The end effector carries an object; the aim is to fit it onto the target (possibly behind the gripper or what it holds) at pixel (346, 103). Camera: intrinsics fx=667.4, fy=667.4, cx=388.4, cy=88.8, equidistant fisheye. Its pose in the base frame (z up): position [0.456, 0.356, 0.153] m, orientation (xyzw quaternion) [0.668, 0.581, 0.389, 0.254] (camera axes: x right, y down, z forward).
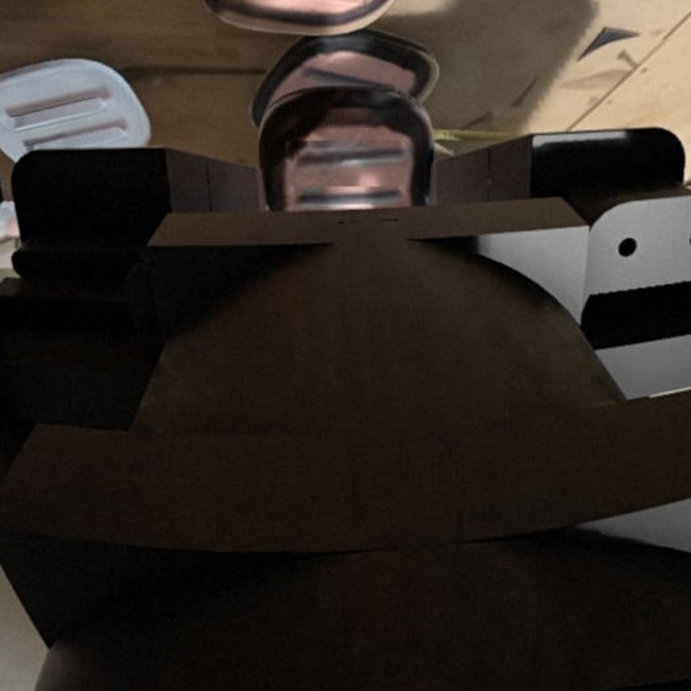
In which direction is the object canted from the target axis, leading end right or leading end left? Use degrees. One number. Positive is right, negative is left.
7
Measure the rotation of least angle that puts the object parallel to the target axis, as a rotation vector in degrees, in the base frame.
[-8, 27, 0]
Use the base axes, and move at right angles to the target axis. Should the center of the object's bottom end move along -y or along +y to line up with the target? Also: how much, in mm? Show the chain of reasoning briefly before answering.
Move right ≈ 3.2 mm, along [-0.04, 1.00, 0.00]
Move farther from the camera ≈ -8.4 mm, along [1.00, 0.04, 0.00]
y: 3.2 × 1.0 + -8.4 × 0.04 = 2.9 mm
Answer: 2.9 mm +y
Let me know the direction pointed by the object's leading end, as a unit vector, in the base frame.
[0.45, 0.14, -0.89]
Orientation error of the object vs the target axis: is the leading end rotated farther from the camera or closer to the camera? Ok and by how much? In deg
27° farther
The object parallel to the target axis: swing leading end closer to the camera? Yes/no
Yes
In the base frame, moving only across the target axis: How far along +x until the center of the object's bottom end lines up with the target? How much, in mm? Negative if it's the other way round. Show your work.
Move right ≈ 3.2 mm, along [-0.04, 1.00, 0.00]
Move farther from the camera ≈ -8.4 mm, along [1.00, 0.04, 0.00]
x: 3.2 × -0.04 + -8.4 × 1.0 = -8.5 mm
Answer: -8.5
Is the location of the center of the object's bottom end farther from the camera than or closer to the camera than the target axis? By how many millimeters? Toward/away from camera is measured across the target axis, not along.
8.4 mm farther
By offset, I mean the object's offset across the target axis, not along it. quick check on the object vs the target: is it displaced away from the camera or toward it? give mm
away from the camera, 8.4 mm
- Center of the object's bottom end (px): [346, 158]
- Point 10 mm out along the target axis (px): [353, 135]
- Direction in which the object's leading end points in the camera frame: [-0.06, -0.47, 0.88]
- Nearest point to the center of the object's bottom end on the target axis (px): [354, 139]
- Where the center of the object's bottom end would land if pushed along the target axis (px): [338, 123]
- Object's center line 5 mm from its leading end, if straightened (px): [350, 175]
